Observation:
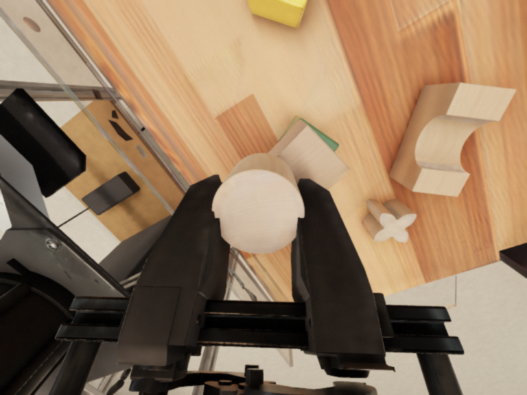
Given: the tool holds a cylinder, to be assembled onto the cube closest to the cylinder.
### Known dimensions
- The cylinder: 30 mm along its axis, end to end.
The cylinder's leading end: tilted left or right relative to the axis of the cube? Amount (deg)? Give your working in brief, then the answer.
Leading end at (262, 185)
20 mm back along its center line: (259, 202)
If it were straight, that would be at (259, 206)
The difference has a component of 1.1 px right
At about 2.88 px/mm, that's 1.1 / 2.88 = 0.4 mm
Its rear end leans asin(0.4 / 20) = 1° that way, so its leading end points left
=> left, 1°
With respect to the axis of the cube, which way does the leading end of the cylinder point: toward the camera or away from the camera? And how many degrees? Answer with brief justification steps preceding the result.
If it were straight, the cylinder would be seen about 22° from end-on
It's seen about 17° from end-on
Its rear end leans 22 - 17 = 5° toward the camera, so its leading end points away from the camera
=> away, 5°
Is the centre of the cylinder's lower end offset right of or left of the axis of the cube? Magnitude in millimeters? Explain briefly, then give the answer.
Leading end at (262, 185), cube at (306, 170)
Gap along the axis ≈ 11.8 mm
Pushed straight on, it lands at (263, 176)
Its miss has a component of 43.9 px left
Scale that way ≈ 2.12 px/mm
Offset = 43.9 / 2.12 = 20.7 mm
=> left, 20.7 mm
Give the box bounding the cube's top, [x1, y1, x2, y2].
[262, 124, 352, 209]
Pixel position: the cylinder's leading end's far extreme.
(267, 214)
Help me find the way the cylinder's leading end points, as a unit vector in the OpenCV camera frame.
[0.04, -0.35, 0.94]
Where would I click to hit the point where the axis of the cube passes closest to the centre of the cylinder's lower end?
(310, 179)
